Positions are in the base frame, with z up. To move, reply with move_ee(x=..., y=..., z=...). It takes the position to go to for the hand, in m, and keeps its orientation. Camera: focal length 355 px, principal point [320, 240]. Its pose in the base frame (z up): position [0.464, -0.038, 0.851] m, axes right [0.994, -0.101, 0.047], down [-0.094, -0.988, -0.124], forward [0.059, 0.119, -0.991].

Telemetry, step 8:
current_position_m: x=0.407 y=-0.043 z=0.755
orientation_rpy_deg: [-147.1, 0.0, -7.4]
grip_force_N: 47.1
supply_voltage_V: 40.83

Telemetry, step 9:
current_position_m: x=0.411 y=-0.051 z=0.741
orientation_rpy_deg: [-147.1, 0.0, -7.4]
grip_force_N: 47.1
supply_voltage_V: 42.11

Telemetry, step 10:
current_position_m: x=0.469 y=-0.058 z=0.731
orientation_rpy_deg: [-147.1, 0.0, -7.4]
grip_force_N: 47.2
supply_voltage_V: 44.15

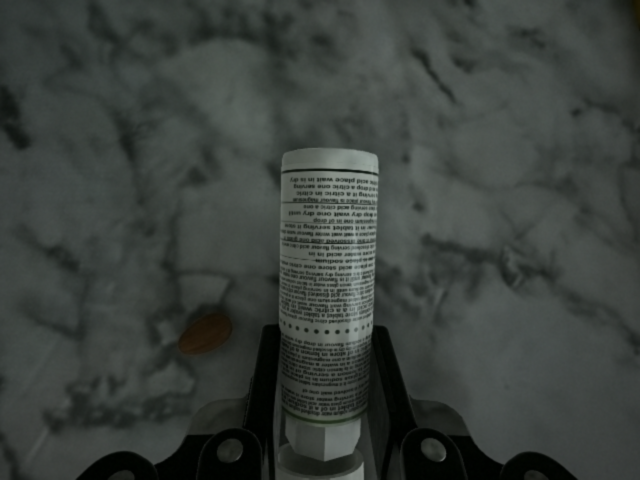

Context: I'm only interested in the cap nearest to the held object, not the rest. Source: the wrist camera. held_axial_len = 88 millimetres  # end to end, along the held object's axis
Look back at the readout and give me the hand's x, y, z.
x=0.469 y=-0.058 z=0.731
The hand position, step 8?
x=0.407 y=-0.043 z=0.755
